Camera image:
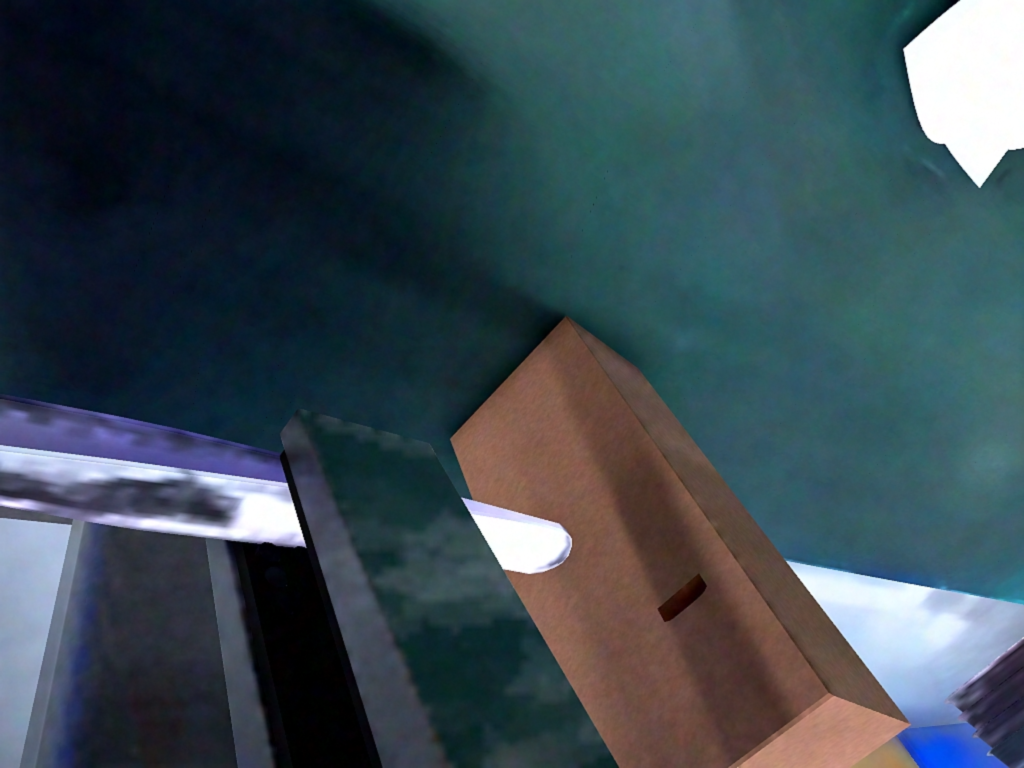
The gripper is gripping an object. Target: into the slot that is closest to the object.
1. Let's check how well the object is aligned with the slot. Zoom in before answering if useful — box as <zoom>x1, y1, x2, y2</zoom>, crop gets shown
<zoom>440, 360, 800, 720</zoom>
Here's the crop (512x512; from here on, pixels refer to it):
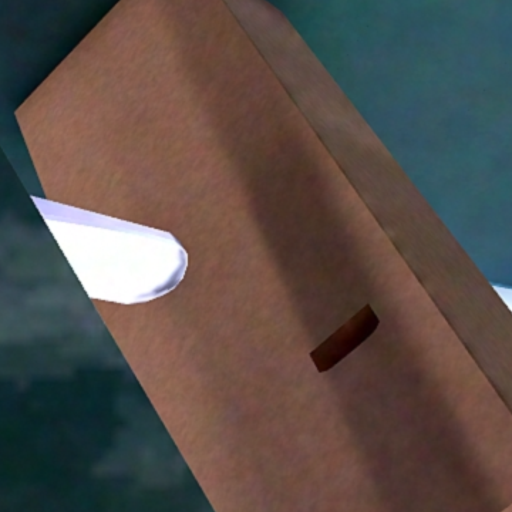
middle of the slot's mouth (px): (344, 340)
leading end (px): (174, 275)
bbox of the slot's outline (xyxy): [311, 303, 377, 372]
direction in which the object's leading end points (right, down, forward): [0.72, 0.27, 0.64]
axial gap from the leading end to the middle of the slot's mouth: 30 mm

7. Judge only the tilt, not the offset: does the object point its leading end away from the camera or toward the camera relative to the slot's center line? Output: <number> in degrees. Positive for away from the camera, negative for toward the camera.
1

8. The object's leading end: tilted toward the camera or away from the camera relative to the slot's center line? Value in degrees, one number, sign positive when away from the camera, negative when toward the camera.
1

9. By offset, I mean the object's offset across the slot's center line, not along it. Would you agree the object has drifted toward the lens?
No

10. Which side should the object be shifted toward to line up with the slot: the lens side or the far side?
the lens side

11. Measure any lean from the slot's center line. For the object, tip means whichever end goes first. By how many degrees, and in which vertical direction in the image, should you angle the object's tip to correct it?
8° down

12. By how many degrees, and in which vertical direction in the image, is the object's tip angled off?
8° up
